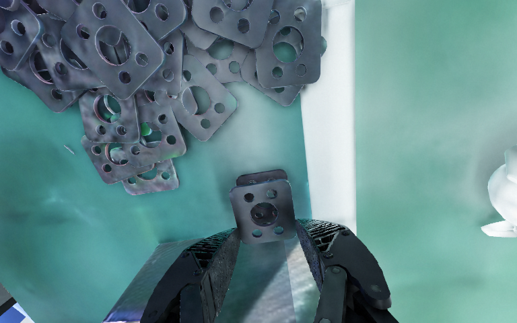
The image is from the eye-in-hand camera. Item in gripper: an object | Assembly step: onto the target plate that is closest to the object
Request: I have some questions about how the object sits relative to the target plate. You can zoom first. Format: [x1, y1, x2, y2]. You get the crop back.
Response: [180, 120, 320, 260]
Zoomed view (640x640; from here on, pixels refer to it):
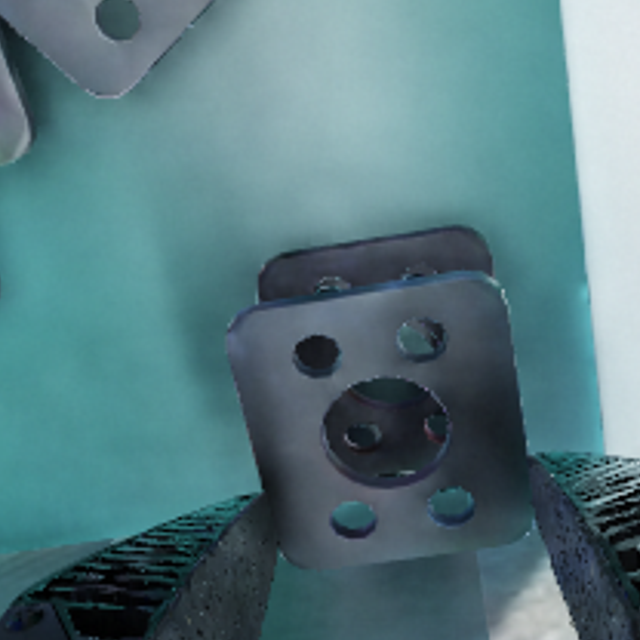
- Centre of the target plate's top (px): (390, 363)
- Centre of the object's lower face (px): (386, 425)
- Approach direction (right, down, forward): [0.02, -0.32, 0.95]
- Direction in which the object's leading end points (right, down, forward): [0.02, -0.31, 0.95]
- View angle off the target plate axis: 30.5°
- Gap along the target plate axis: 0.0279 m
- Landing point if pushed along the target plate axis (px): (385, 351)
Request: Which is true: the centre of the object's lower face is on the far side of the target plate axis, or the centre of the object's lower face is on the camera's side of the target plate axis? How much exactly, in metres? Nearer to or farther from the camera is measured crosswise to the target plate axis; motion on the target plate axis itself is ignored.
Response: Camera's side, 0.0031 m
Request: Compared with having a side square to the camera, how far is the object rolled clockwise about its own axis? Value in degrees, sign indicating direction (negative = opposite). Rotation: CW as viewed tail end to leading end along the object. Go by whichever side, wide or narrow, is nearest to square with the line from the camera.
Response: -8.6
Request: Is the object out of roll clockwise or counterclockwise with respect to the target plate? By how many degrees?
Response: Counterclockwise, 0.1°
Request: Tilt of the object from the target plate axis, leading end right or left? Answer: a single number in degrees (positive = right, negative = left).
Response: -0.4
